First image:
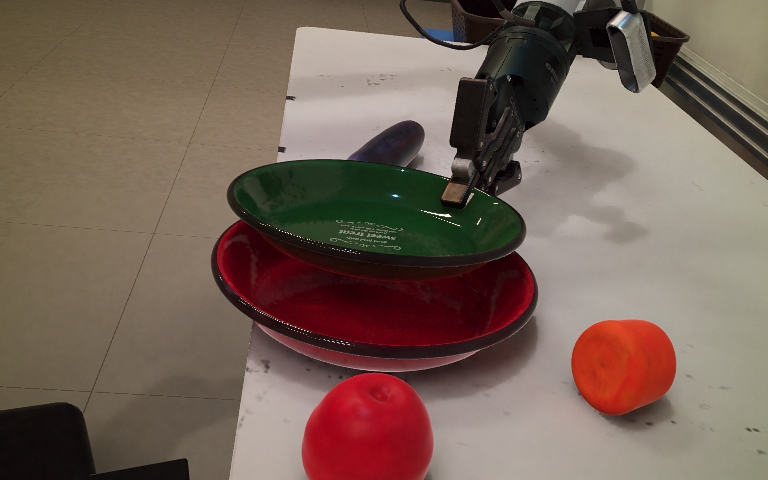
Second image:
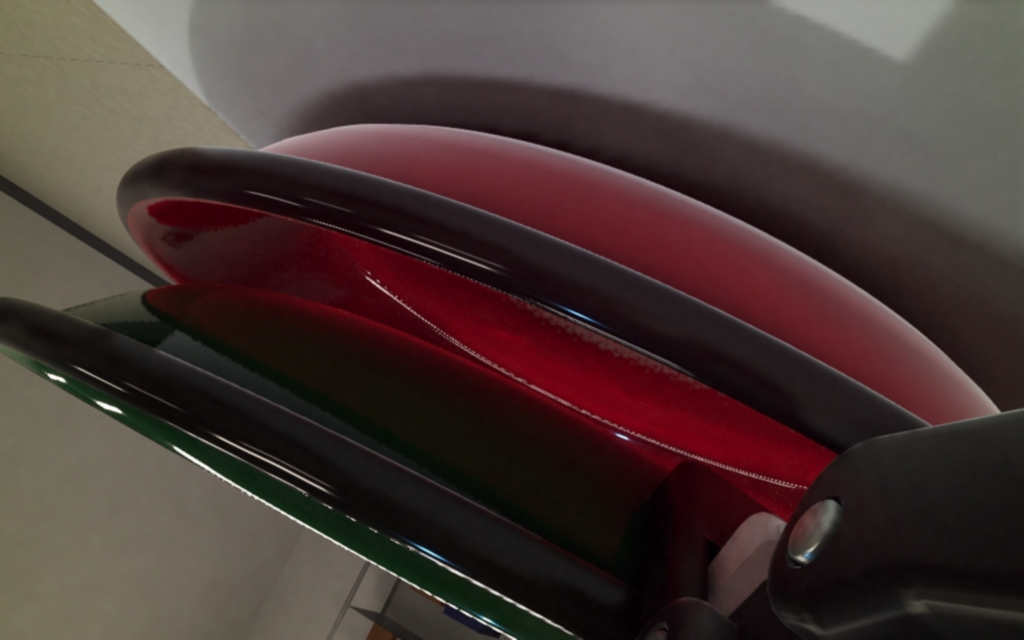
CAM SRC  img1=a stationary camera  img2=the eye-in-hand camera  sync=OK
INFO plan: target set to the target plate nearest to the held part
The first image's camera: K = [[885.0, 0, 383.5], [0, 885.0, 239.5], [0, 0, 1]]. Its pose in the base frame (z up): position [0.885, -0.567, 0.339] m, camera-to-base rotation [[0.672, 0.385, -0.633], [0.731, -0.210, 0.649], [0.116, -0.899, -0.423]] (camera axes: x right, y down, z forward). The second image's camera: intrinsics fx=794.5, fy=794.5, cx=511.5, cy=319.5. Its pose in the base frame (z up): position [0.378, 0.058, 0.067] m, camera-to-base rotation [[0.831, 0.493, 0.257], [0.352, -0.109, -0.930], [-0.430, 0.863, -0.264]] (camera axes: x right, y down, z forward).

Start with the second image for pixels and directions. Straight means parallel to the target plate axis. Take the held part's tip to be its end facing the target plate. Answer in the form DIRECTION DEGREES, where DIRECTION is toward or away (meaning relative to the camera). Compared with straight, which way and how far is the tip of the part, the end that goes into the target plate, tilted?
away 5
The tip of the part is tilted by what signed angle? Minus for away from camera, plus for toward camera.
-5°
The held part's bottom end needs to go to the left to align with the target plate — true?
no
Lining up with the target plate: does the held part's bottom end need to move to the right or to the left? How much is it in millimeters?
11 mm right
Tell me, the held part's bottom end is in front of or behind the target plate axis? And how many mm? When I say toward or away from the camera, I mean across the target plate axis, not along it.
12 mm in front
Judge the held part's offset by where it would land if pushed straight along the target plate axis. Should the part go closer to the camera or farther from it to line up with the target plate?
Farther
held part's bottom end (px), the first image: (373, 240)
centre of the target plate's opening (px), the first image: (377, 261)
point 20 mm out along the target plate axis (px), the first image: (380, 238)
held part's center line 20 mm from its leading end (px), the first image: (376, 215)
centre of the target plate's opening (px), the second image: (560, 461)
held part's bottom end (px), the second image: (508, 474)
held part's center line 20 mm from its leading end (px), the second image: (470, 549)
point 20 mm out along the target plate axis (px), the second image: (528, 531)
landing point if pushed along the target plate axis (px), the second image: (526, 437)
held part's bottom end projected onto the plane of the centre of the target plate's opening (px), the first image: (371, 252)
